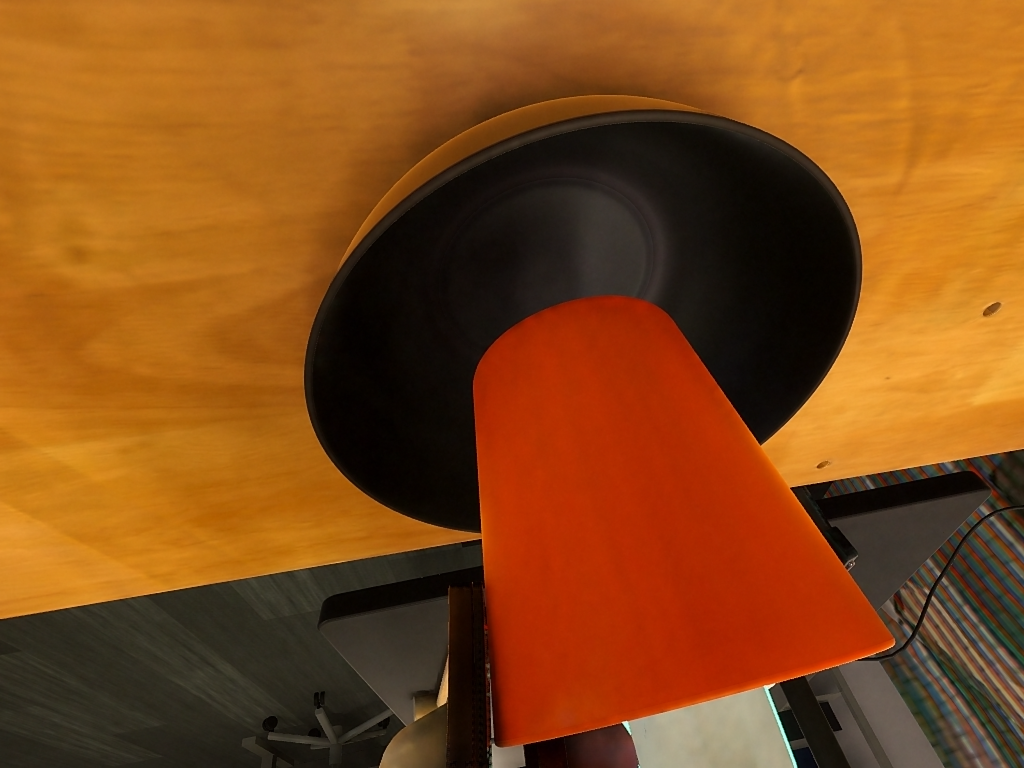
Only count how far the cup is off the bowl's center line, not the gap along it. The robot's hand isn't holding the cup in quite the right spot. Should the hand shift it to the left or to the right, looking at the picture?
It should shift it to the right.
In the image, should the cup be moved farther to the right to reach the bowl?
Yes
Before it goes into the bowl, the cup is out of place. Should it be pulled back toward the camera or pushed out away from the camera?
Pushed out
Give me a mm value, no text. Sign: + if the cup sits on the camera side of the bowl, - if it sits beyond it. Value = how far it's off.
25.5
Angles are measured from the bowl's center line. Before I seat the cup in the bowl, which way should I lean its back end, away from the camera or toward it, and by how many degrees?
Toward the camera, by 13 degrees.
